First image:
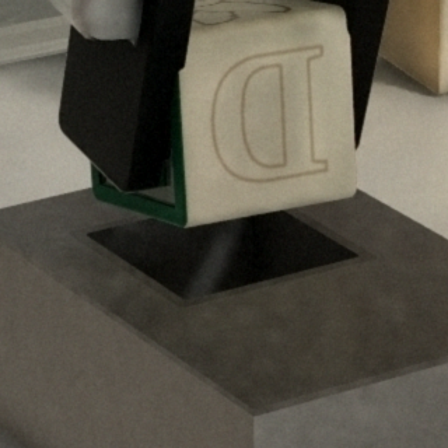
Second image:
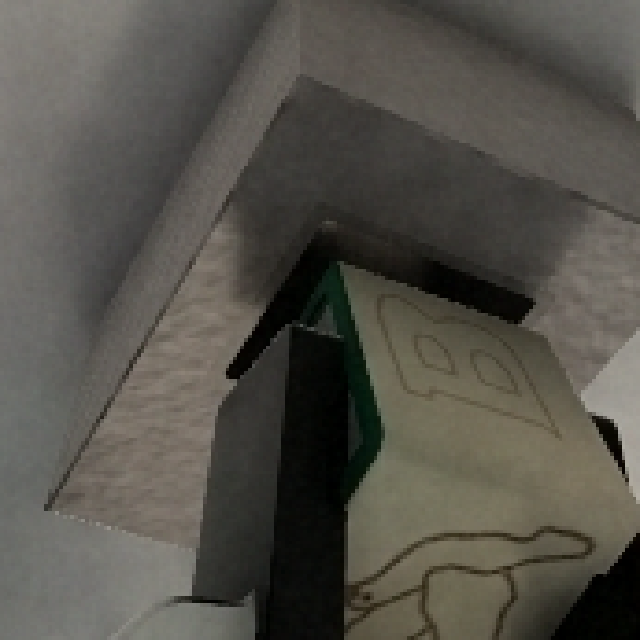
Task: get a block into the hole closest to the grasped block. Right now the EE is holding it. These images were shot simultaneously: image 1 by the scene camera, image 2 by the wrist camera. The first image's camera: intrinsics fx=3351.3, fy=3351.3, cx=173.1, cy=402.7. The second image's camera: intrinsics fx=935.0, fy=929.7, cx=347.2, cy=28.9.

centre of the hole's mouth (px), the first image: (221, 245)
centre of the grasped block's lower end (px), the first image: (223, 199)
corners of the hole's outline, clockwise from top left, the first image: (84, 234), (254, 193), (360, 256), (185, 300)
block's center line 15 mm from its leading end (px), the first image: (218, 103)
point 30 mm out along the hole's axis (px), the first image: (220, 62)
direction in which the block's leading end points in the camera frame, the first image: [0.06, 0.96, 0.27]
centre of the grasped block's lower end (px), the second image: (386, 384)
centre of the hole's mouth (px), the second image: (377, 339)
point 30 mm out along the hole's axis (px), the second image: (395, 554)
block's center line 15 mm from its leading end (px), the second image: (413, 476)
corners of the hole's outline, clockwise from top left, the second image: (325, 218), (538, 301), (421, 442), (222, 376)
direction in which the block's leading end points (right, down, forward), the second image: [-0.16, -0.34, 0.93]
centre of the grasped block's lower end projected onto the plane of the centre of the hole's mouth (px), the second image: (382, 339)
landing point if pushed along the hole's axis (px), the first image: (223, 243)
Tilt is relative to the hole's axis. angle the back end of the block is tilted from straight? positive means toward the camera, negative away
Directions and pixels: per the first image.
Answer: -10°
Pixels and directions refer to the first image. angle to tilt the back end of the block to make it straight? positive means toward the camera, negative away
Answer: +10°
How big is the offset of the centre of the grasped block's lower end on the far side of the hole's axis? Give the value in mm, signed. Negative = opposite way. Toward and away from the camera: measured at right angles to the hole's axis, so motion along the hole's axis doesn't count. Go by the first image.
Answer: 0.6
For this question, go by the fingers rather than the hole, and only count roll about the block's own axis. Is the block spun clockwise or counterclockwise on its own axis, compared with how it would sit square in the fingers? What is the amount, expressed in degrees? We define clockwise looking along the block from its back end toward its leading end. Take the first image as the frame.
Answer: 2° clockwise
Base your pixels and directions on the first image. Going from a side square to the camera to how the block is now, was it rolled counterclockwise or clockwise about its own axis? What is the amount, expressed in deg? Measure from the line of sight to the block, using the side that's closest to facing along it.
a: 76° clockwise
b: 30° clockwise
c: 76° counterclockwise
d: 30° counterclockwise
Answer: d
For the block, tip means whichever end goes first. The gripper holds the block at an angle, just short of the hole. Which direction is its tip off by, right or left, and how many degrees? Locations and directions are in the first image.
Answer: Right, 3 degrees
